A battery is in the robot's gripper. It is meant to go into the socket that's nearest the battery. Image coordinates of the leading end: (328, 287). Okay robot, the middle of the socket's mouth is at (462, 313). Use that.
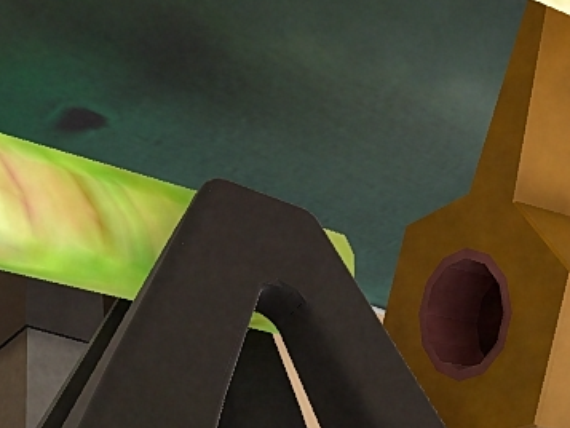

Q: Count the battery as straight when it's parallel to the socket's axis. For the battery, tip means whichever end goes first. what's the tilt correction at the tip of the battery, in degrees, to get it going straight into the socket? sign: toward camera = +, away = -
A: -2°
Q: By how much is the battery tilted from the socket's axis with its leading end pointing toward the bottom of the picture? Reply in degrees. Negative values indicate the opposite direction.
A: +3
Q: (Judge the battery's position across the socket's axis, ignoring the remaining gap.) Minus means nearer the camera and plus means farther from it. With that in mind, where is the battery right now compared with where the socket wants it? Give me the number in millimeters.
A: -3.3 mm
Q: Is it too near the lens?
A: Yes
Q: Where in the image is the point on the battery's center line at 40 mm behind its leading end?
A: (18, 205)
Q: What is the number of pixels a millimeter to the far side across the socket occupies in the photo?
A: 5.0
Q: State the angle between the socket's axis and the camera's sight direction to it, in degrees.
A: 47°
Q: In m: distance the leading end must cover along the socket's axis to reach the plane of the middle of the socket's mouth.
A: 0.0254 m
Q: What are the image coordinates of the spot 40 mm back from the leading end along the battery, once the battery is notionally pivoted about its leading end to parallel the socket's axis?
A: (17, 226)
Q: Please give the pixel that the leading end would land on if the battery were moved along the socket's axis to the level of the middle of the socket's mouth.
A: (479, 316)
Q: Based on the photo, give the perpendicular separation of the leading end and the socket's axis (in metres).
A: 0.0033 m
